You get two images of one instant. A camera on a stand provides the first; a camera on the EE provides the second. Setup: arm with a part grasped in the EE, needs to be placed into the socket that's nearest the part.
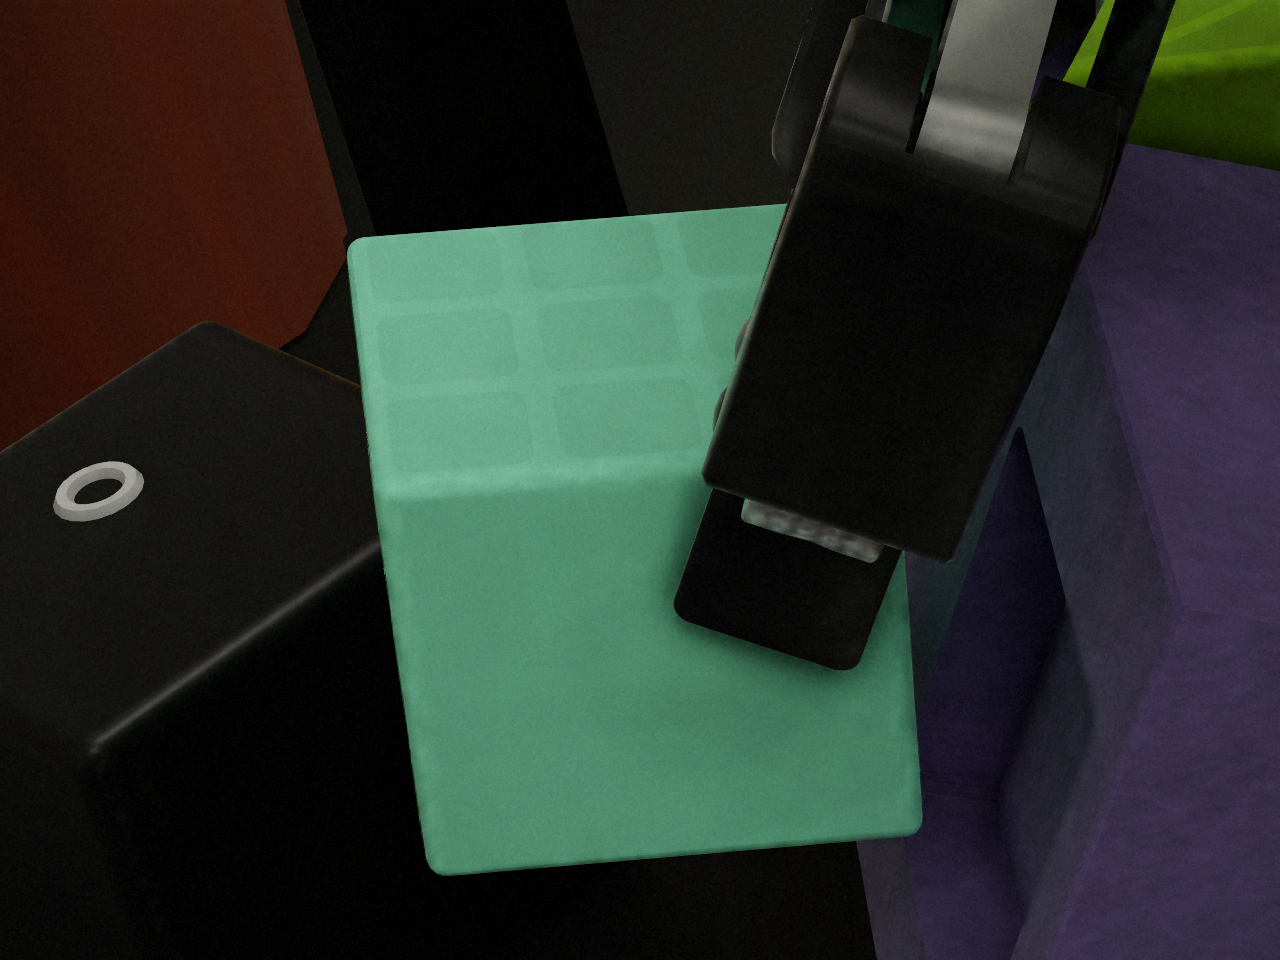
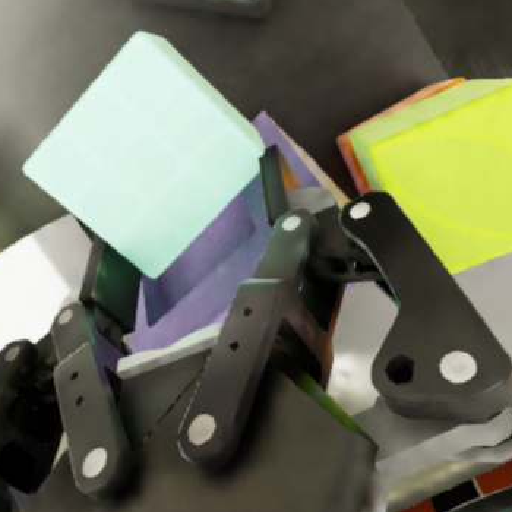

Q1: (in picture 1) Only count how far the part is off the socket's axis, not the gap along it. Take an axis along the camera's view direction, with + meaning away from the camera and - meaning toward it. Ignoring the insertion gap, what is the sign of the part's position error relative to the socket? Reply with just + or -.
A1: +
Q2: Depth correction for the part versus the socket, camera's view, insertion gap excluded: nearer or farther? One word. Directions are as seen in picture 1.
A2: nearer
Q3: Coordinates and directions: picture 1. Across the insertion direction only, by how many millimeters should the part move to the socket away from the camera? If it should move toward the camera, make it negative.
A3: -12.2 mm
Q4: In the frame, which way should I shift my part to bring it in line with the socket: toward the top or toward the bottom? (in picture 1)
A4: bottom
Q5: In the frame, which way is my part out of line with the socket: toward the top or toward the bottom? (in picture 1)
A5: top
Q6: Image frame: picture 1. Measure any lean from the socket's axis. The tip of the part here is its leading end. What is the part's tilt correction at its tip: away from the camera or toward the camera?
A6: The tip needs 8° away from the camera.
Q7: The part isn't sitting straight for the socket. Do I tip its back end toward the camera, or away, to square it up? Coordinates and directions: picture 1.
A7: Toward
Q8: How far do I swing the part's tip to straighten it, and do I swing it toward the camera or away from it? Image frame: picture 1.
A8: 8°, away from the camera
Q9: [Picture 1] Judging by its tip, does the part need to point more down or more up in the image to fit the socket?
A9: down
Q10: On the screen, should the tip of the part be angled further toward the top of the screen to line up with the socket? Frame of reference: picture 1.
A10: No
